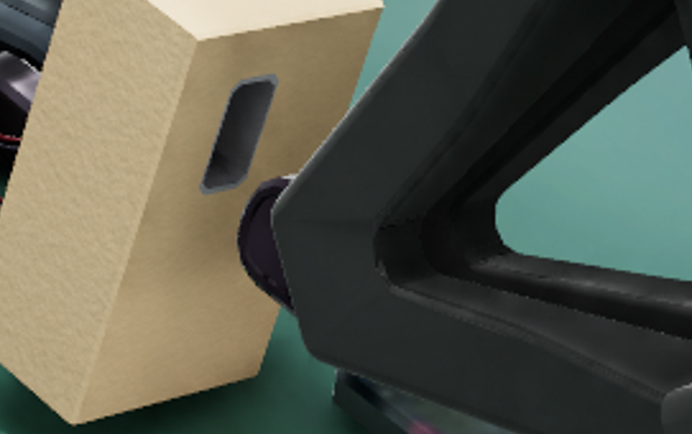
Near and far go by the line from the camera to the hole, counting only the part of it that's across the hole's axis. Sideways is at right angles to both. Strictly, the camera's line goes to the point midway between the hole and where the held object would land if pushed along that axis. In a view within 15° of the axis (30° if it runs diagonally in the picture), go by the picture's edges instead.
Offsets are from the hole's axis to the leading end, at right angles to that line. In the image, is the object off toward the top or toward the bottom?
Bottom

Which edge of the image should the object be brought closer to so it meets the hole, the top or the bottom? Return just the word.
top

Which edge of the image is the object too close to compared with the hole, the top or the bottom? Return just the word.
bottom

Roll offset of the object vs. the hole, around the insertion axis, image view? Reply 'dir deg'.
cw 8

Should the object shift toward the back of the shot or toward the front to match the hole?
Toward the back

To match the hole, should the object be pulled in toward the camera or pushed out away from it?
Pushed out
